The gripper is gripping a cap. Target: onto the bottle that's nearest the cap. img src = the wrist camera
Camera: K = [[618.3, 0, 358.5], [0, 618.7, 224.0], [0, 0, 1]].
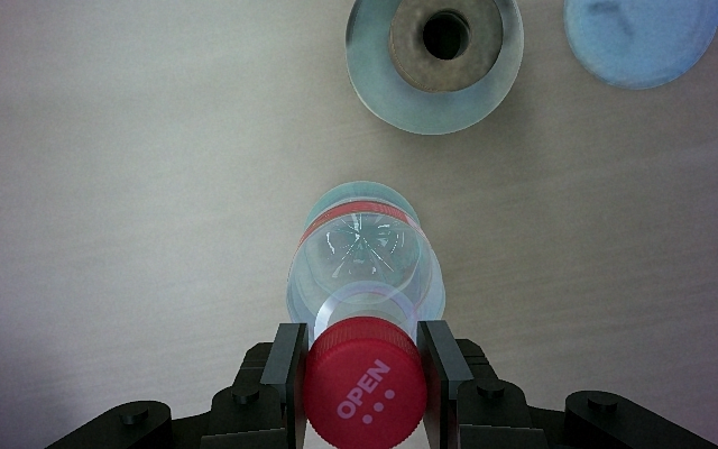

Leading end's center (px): (363, 371)
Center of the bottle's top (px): (367, 333)
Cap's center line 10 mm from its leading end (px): (364, 389)
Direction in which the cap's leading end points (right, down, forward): [-0.02, -0.18, 0.98]
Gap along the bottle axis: 32.4 mm
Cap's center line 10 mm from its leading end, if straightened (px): (364, 390)
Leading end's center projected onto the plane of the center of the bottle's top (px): (362, 325)
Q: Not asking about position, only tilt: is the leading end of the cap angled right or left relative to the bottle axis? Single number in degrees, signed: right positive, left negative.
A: -0.5
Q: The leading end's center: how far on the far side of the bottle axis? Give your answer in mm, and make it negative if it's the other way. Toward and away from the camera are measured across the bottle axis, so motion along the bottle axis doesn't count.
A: -2.4
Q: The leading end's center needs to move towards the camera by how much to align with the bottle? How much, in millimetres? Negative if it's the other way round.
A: -2.4
